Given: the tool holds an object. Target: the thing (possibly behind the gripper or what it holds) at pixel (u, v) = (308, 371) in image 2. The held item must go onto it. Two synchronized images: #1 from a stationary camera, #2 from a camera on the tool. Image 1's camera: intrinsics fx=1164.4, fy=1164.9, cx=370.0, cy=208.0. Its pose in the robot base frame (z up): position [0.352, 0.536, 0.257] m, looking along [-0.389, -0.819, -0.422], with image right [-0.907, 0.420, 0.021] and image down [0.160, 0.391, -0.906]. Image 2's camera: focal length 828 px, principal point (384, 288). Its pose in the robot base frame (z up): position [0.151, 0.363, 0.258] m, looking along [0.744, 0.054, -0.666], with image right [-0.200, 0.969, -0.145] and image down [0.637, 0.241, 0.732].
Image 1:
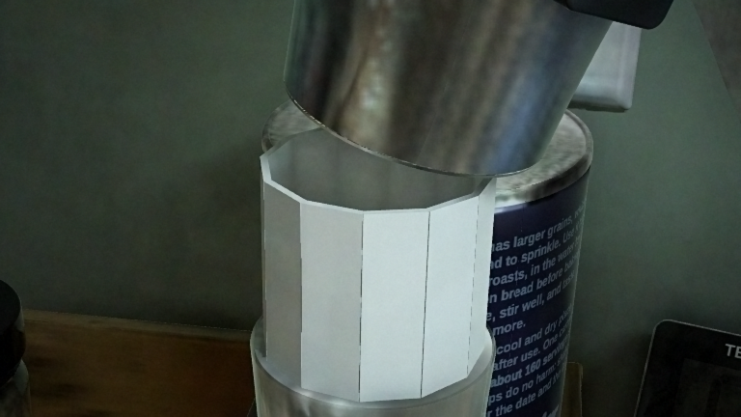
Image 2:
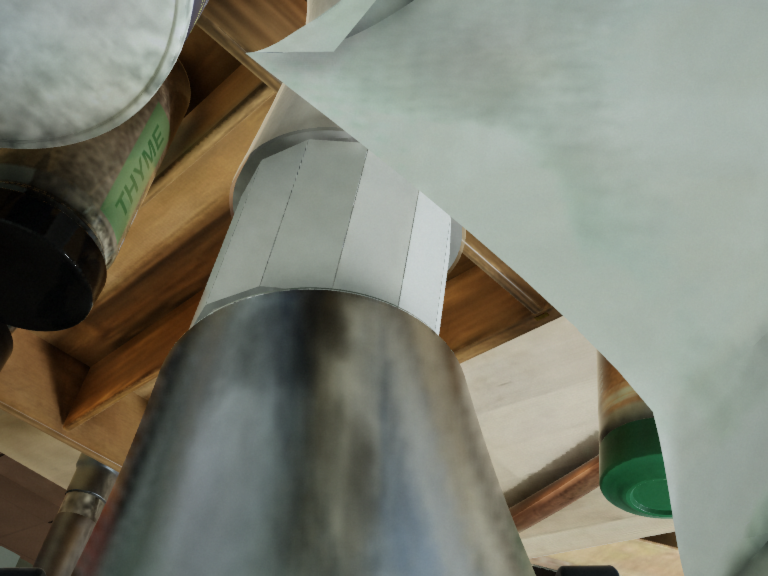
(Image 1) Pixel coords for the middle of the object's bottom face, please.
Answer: (414, 109)
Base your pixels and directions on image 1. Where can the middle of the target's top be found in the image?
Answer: (377, 164)
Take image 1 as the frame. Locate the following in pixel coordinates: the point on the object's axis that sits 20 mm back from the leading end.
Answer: (447, 5)
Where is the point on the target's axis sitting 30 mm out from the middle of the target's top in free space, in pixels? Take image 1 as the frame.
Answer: (381, 1)
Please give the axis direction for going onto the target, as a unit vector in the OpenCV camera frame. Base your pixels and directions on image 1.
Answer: [-0.02, 0.91, 0.42]
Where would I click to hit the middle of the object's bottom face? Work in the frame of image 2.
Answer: (313, 406)
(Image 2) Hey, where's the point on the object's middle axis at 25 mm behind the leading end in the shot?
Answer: (309, 542)
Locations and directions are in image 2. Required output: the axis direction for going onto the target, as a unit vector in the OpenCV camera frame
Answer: [0.14, -0.73, 0.67]
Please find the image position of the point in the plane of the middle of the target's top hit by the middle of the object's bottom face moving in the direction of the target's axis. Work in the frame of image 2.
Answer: (326, 354)
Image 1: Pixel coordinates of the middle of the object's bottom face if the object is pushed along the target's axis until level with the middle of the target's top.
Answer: (412, 163)
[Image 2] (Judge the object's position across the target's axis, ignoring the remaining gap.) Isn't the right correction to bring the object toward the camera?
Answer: No
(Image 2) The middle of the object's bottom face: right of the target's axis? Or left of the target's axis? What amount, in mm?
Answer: Right, 2.2 mm
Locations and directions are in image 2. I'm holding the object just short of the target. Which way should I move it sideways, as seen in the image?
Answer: Left.
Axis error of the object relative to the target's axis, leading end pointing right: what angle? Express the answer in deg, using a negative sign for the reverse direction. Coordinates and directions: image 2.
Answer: -9
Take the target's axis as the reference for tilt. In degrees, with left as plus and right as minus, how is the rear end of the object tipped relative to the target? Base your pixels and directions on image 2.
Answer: -9°
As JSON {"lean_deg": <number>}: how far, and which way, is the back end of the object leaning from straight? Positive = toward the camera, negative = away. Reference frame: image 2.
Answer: {"lean_deg": 12}
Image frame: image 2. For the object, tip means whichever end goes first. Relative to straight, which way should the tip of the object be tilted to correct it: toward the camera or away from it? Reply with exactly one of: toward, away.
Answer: toward
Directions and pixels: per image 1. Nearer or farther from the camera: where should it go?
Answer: nearer
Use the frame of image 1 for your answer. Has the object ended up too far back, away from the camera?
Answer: Yes
